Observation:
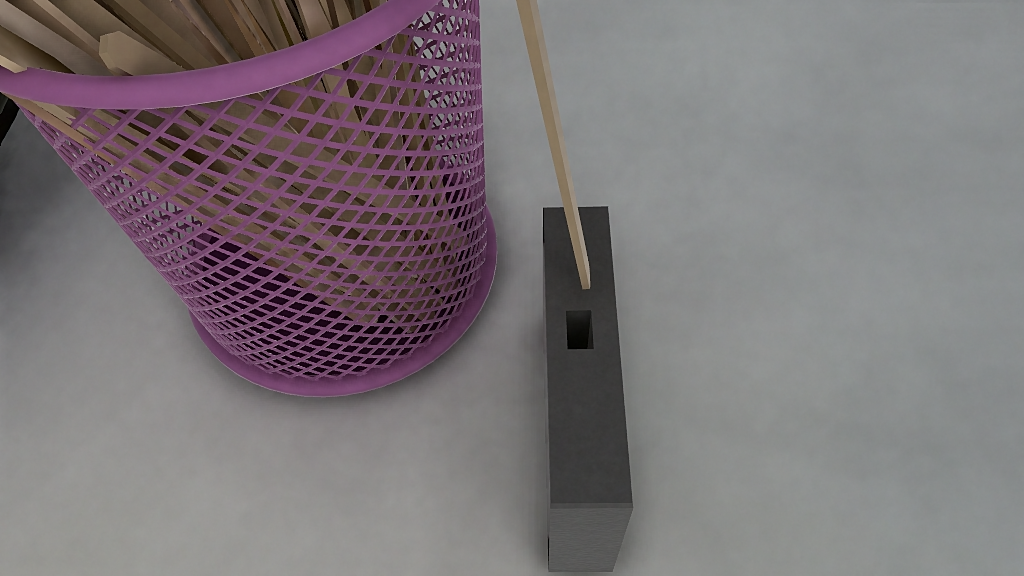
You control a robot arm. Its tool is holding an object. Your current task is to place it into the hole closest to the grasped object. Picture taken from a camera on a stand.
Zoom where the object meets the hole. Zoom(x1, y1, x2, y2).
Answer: zoom(410, 130, 700, 420)
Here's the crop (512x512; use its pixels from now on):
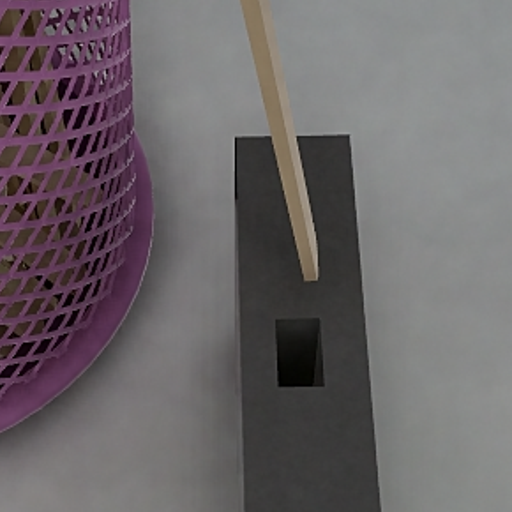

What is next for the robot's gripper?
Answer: Swing the object's tail end 7° to the right and 10° away from the viewer, pivoting on its lower end. Shift the object 9.5 mm toward the viewer. Then guide it straight in.
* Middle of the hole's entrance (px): [299, 352]
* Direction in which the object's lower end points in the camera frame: [0.17, 0.39, 0.90]
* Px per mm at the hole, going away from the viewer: 8.5
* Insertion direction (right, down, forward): [0.03, 0.54, 0.84]
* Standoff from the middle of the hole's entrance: 1.8 mm
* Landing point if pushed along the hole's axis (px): [310, 275]
